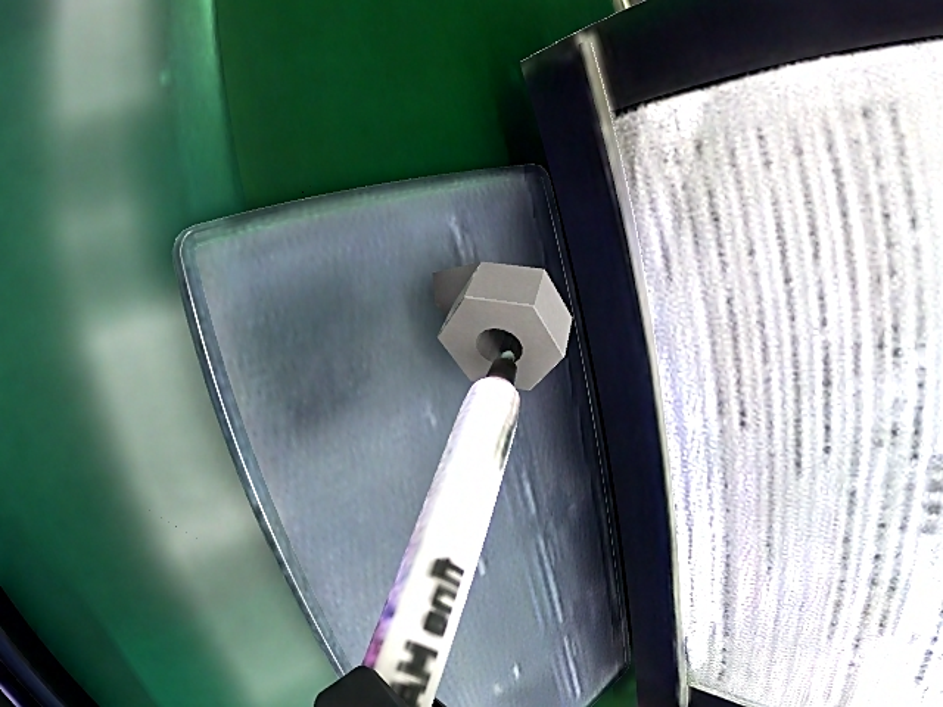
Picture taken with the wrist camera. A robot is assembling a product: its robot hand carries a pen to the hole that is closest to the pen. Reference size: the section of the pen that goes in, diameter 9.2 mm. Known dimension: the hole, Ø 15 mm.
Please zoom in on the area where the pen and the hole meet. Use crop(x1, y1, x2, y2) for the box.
crop(440, 310, 590, 460)
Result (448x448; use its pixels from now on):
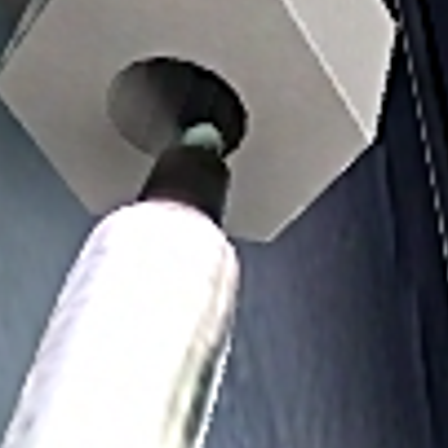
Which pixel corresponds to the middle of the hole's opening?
[176, 113]
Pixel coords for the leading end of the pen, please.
[206, 129]
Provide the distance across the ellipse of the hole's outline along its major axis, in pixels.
144 px
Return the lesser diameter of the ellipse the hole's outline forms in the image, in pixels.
102 px
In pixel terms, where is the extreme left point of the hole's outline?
[106, 89]
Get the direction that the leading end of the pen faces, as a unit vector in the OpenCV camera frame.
[0.27, -0.67, 0.70]
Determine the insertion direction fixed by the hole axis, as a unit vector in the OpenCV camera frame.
[0.27, -0.66, 0.70]
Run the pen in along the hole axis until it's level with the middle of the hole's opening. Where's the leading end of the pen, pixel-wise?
[206, 128]
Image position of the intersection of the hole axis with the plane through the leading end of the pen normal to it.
[175, 114]
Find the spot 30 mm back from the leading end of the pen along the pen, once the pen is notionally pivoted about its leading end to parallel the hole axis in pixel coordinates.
[134, 346]
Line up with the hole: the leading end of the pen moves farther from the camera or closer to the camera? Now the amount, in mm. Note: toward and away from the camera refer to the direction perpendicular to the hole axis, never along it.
closer, 1 mm
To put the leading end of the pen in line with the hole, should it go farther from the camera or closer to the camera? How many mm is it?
closer, 1 mm
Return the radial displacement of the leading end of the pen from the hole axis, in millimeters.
4 mm
